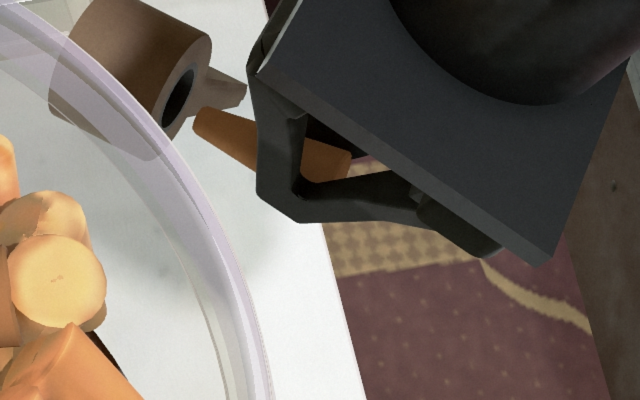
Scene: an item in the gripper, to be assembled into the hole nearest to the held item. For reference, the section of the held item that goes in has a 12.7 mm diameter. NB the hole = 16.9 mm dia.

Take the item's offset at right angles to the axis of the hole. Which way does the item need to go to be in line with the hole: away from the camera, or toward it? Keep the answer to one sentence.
It needs to go away from the camera.
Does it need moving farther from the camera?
Yes.
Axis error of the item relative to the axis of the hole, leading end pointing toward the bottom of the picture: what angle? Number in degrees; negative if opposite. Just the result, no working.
1
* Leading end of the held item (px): (197, 118)
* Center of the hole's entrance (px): (177, 98)
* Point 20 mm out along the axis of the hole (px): (245, 132)
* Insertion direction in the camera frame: [-0.88, -0.45, 0.14]
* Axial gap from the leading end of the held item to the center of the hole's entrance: 8.7 mm
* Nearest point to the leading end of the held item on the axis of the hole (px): (207, 113)
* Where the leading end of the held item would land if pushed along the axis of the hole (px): (167, 103)
